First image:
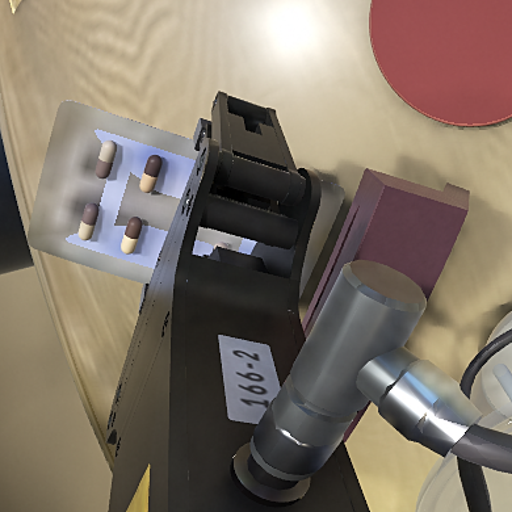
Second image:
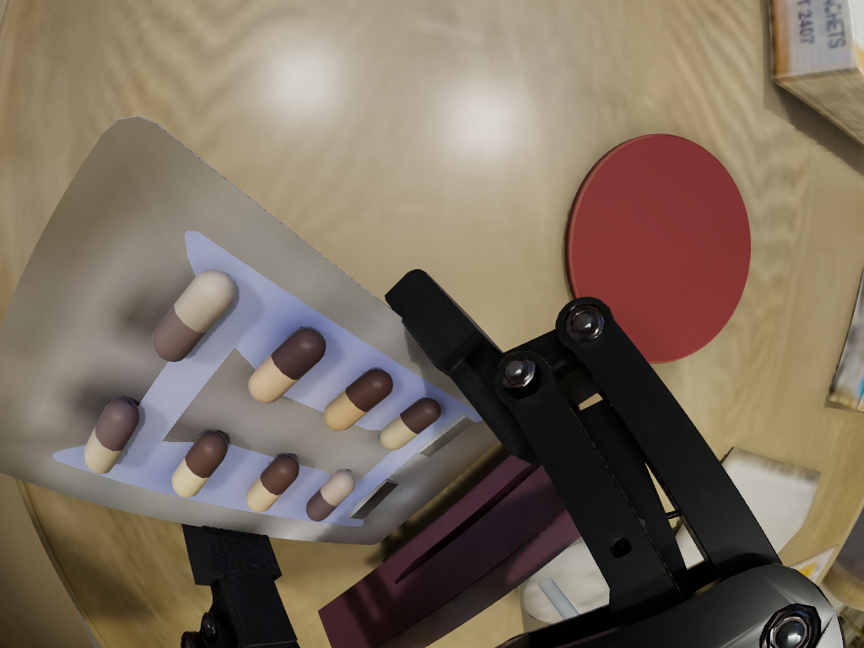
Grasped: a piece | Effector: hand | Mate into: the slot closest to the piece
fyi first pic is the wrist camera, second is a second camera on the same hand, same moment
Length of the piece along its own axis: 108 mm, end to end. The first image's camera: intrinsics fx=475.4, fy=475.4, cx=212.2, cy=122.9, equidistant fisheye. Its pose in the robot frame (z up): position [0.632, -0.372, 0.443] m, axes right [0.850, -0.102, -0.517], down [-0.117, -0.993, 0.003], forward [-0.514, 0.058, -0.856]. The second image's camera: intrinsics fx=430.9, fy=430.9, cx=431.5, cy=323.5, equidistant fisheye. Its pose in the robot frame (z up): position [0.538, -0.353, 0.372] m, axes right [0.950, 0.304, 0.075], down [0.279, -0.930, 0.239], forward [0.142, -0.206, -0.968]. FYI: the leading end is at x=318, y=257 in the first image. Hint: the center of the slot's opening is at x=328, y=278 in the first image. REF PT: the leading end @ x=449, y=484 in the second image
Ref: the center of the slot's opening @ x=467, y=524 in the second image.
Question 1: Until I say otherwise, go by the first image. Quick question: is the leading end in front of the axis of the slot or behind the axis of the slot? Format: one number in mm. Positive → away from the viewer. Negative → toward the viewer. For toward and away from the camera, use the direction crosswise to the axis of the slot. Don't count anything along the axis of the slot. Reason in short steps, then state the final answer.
The first image: leading end at x=318, y=257, slot at x=328, y=278
The second image: leading end at x=449, y=484, slot at x=467, y=524
Let g be the gap along the axis, d the offset away from the first image's camera, and s the offset downward in the first image
s ≈ -6.9 mm
In the first image it looks 5.9 mm out along the axis: 0.95 g + 0.32 d + 0.01 s = 5.9
In the second image it looks 7.1 mm out along the axis: 0.53 g + 0.8 d + 0.3 s = 7.1
Solving: g = 3.1 mm, d = 9.4 mm
Answer: +9.4

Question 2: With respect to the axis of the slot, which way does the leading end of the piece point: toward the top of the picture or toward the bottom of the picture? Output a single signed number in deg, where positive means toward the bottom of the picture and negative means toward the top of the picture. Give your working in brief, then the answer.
Leading end at x=318, y=257
50 mm back along its center line: x=194, y=223
If it were straight, that would be at x=193, y=221
The difference has a component of 1.9 px toward the bottom of the picture
At about 2.71 px/mm, that's 1.9 / 2.71 = 0.7 mm
Its tail end leans asin(0.7 / 50) = 1° that way, so its leading end points toward the top of the picture
Answer: -1

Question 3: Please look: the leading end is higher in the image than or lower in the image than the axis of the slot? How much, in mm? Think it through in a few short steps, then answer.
Leading end at x=318, y=257, slot at x=328, y=278
Gap along the axis ≈ 2.9 mm
Pushed straight in, it lands at x=325, y=259
Its miss has a component of 18.3 px toward the top of the picture
Scale that way ≈ 2.64 px/mm
Offset = 18.3 / 2.64 = 6.9 mm
Answer: 6.9 mm higher

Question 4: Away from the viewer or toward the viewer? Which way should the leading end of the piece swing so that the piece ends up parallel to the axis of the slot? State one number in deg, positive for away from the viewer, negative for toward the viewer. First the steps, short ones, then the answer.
If it were straight, the piece would be seen about 73° from end-on
It's seen about 66° from end-on
Its tail end leans 73 - 66 = 7° toward the viewer, so its leading end points away from the viewer
Answer: -7
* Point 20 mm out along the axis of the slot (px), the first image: x=277, y=265
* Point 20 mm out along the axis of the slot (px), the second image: x=423, y=515
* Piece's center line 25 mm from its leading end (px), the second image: x=397, y=472
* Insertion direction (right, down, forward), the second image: [0.58, 0.46, 0.67]
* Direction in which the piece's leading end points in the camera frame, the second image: [0.51, 0.42, 0.75]
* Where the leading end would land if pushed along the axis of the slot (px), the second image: x=454, y=486

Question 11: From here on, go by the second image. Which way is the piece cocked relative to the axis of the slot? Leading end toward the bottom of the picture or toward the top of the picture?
Up

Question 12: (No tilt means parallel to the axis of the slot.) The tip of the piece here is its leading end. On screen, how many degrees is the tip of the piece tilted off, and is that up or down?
3°, up
